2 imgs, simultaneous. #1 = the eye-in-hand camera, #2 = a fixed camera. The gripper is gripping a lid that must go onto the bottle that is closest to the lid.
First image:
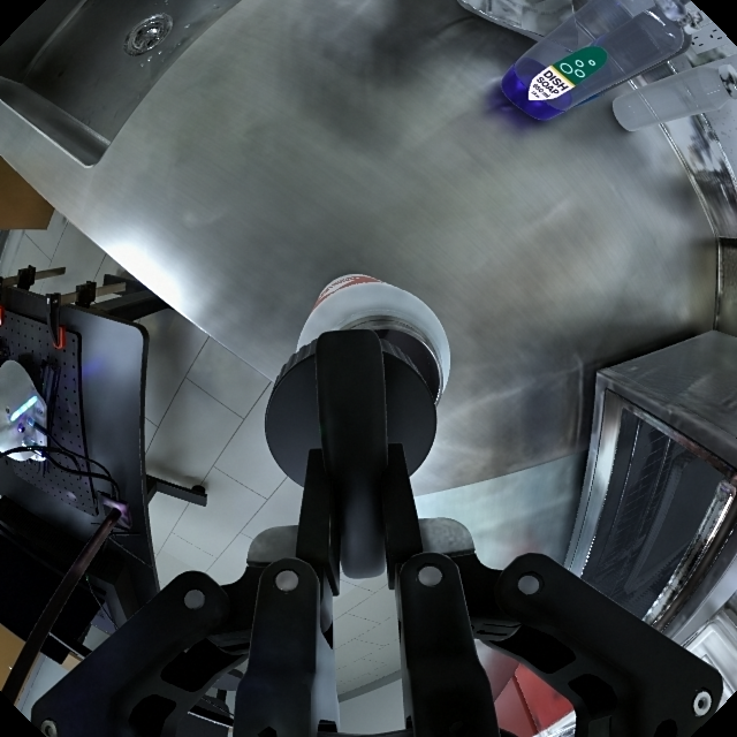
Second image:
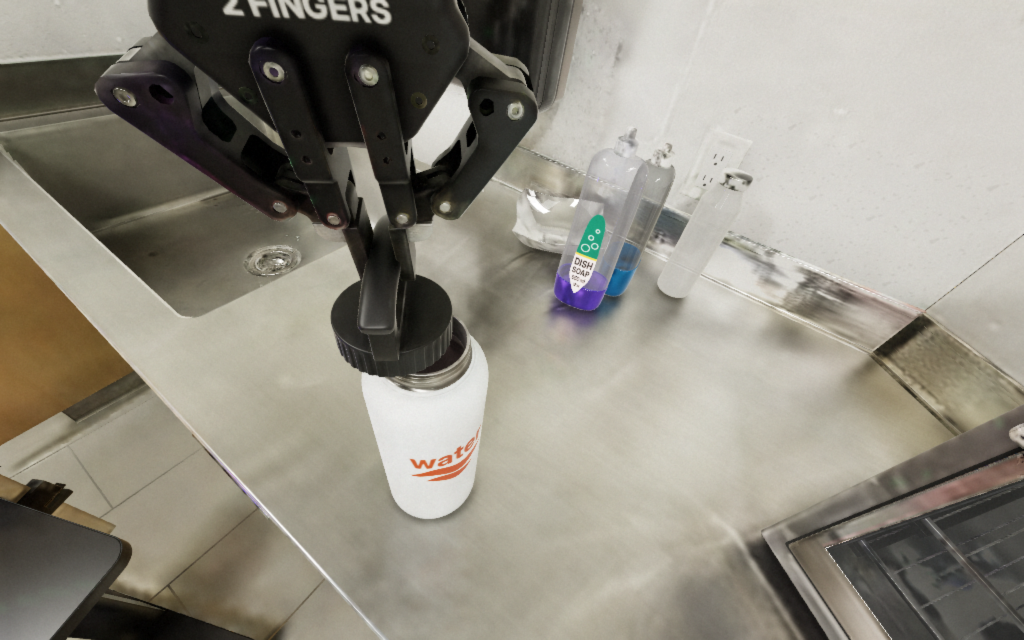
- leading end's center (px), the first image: (349,408)
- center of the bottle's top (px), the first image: (383,387)
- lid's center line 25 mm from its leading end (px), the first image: (351,436)
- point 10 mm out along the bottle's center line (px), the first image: (386,395)
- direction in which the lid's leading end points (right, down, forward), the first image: [-0.09, -0.31, 0.95]
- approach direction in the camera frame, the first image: [-0.09, -0.31, 0.95]
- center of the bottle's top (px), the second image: (425,338)
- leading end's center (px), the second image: (396,332)
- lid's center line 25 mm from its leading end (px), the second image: (392,303)
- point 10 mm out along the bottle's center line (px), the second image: (424,328)
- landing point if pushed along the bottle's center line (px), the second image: (398,343)
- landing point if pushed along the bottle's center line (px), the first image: (348,398)

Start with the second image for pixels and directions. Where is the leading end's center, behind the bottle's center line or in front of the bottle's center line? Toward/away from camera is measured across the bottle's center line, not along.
in front

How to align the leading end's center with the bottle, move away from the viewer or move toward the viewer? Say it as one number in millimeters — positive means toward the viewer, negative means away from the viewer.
-1.9

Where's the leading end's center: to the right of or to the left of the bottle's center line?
left

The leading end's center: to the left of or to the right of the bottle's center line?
left

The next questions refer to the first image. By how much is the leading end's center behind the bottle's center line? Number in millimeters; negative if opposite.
1.6

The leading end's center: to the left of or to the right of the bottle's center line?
left

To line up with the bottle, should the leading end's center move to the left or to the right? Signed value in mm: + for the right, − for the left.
17.0
